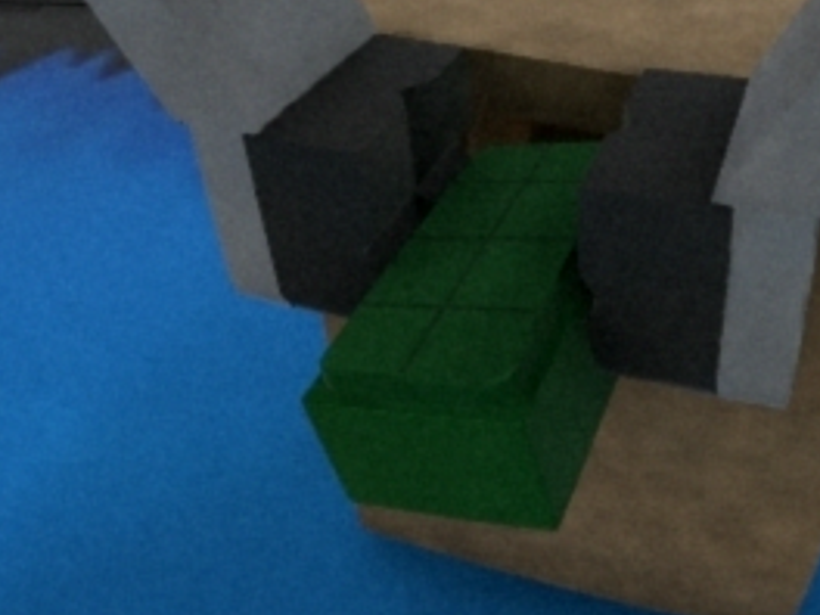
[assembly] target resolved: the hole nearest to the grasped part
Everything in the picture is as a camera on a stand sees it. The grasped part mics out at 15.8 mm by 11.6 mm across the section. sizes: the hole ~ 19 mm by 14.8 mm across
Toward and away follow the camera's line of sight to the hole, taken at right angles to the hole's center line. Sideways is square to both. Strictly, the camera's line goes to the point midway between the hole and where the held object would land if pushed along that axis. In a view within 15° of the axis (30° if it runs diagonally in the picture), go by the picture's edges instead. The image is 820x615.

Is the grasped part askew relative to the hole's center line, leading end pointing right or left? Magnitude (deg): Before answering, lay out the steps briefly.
Leading end at [570, 193]
30 mm back along its center line: [431, 437]
If it were straight, that would be at [438, 439]
The difference has a component of 6.7 px left
At about 15.89 px/mm, that's 6.7 / 15.89 = 0.4 mm
Its tail end leans asin(0.4 / 30) = 1° that way, so its leading end points right
Answer: 1° right

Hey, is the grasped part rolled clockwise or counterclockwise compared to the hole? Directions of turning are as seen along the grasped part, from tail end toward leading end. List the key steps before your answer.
Across its leading end, its midline runs from [489, 194] to [658, 192]
Matched to the hole, that would run from [486, 175] to [658, 212]
So it's rolled about 15° counterclockwise
Answer: Counterclockwise

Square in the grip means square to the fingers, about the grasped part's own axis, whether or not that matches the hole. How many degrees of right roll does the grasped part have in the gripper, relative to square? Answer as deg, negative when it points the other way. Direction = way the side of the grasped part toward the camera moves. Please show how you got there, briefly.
Across its leading end, its midline runs from [489, 194] to [658, 192]
Square in the fingers, that would run from [486, 180] to [658, 206]
So it's rolled about 11° left
Answer: -11

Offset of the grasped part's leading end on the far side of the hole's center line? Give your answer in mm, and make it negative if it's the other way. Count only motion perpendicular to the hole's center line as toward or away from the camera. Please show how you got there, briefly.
Leading end at [570, 193], hole at [563, 196]
Gap along the axis ≈ 3.2 mm
Pushed straight in, it lands at [580, 175]
Its miss has a component of 27.6 px toward the camera
Scale that way ≈ 8.95 px/mm
Offset = 27.6 / 8.95 = 3.1 mm
Answer: -3.1
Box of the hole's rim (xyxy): [467, 108, 672, 281]
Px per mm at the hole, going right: 10.9
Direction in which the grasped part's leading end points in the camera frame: [0.26, -0.52, 0.81]
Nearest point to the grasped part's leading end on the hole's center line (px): [553, 215]
